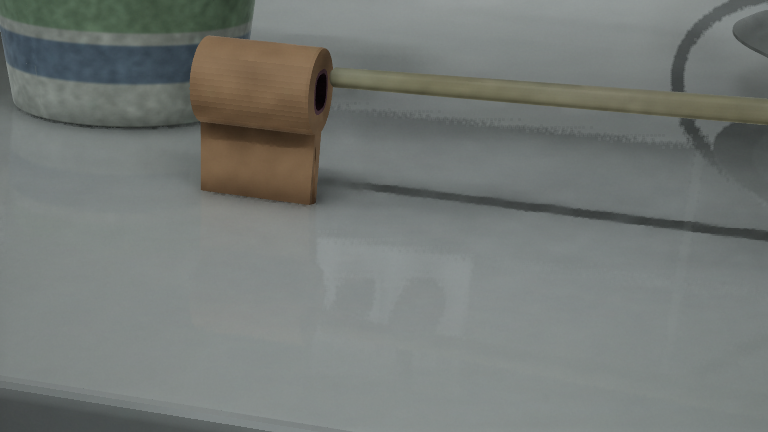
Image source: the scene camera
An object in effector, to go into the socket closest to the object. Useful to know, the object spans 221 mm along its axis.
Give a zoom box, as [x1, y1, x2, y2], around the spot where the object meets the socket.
[290, 30, 460, 200]
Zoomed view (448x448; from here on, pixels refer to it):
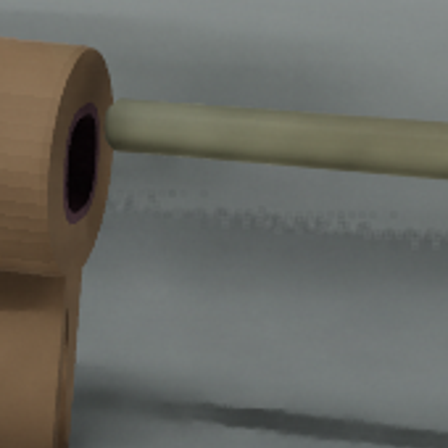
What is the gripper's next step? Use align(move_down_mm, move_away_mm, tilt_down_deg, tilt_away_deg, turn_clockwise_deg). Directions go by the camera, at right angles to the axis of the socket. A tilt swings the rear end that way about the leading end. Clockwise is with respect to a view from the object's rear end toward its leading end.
align(3.1, 1.5, 2, 0, 0)
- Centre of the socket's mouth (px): [81, 163]
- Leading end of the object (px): [109, 124]
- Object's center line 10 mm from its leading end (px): [241, 134]
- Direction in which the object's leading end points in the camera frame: [-0.97, -0.10, 0.21]
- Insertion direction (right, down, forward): [-0.97, -0.13, 0.20]
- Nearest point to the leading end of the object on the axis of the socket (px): [110, 166]
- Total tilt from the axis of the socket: 2°
